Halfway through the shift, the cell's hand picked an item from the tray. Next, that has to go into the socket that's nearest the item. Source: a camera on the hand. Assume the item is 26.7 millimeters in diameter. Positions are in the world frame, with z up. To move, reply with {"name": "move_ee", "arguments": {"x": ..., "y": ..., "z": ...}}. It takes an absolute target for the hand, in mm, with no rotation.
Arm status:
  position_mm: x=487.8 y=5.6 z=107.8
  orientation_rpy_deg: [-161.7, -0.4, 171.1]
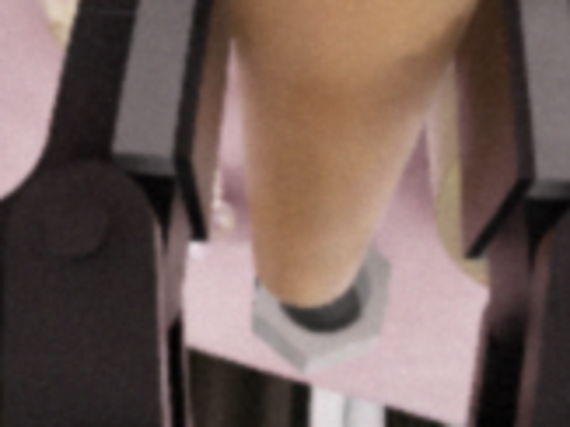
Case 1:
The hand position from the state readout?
x=487.8 y=5.6 z=107.8
